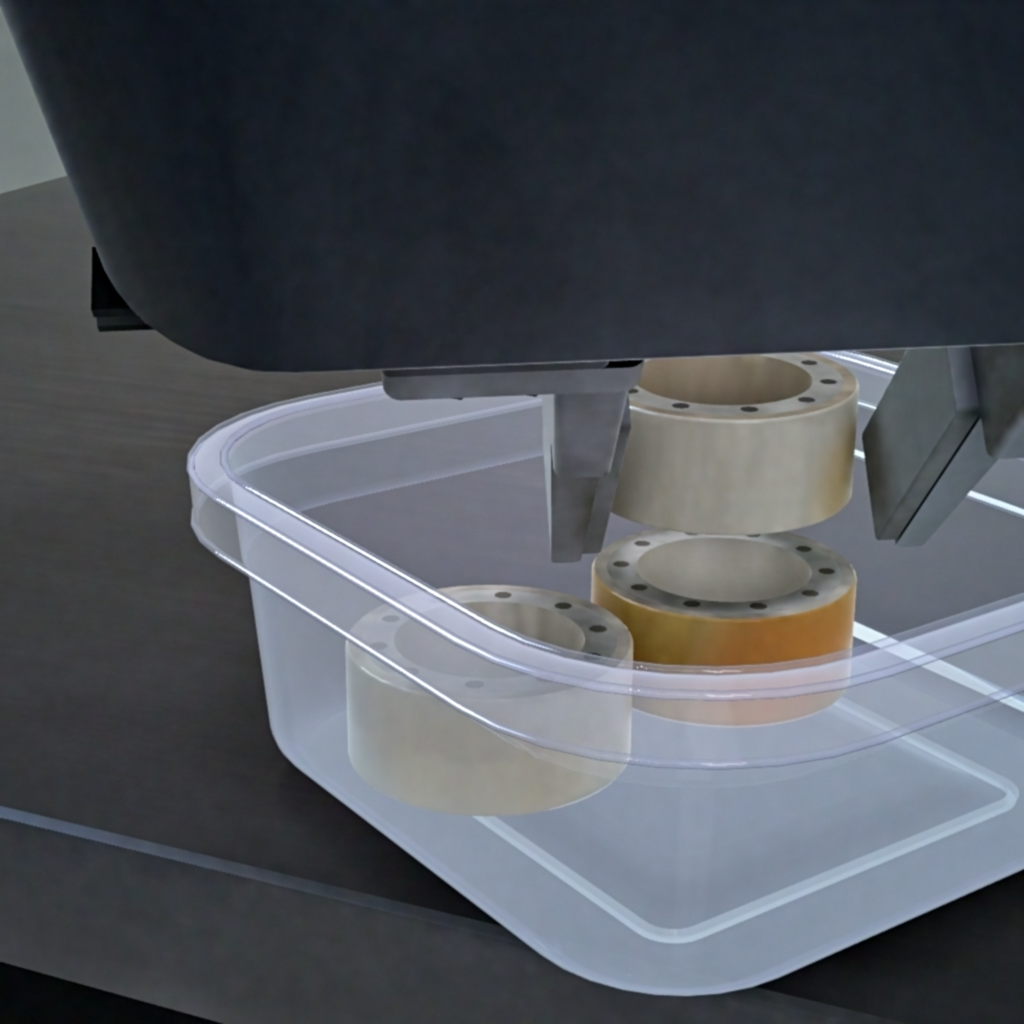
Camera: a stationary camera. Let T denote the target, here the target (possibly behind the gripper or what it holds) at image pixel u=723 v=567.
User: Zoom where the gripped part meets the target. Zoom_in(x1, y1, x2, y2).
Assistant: zoom_in(444, 270, 1024, 850)
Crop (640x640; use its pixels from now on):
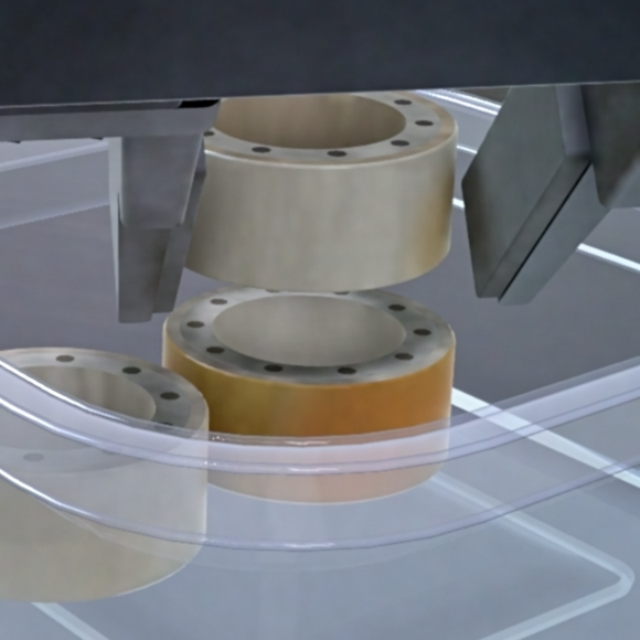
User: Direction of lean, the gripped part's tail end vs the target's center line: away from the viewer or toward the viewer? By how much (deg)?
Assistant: Toward, 1°
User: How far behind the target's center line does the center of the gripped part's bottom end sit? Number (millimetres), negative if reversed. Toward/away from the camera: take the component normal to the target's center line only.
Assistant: +1.1
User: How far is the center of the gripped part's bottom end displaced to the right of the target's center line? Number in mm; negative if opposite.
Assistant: -1.5
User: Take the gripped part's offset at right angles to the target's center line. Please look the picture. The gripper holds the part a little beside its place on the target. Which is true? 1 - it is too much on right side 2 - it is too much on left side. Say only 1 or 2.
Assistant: 2
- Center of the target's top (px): [308, 328]
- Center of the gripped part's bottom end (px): [301, 239]
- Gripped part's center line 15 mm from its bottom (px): [305, 137]
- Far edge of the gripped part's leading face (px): [303, 191]
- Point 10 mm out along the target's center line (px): [311, 261]
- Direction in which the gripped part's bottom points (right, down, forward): [0.00, 0.93, 0.36]
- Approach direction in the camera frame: [0.00, 0.94, 0.34]
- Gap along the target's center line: 12.8 mm
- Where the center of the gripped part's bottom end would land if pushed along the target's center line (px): [297, 325]
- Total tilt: 1°
